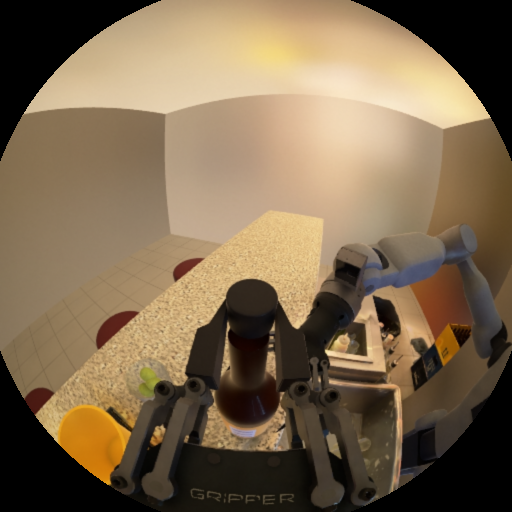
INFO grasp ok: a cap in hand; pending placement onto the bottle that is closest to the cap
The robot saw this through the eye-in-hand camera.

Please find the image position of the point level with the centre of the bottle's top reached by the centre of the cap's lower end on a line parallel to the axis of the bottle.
(250, 324)
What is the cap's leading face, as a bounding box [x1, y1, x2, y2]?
[228, 302, 273, 338]
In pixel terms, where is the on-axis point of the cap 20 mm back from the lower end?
(251, 299)
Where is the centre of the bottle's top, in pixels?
(248, 333)
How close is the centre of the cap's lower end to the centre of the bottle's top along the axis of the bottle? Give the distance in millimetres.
5.5 mm
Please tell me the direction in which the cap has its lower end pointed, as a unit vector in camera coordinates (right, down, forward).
[-0.04, 0.83, 0.56]
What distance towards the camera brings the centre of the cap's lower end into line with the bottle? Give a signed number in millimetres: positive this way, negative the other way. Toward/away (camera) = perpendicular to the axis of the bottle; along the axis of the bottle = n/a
+8.2
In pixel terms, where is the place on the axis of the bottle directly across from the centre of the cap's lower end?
(249, 328)
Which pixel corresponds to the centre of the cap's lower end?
(251, 319)
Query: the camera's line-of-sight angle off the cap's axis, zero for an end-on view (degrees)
36°
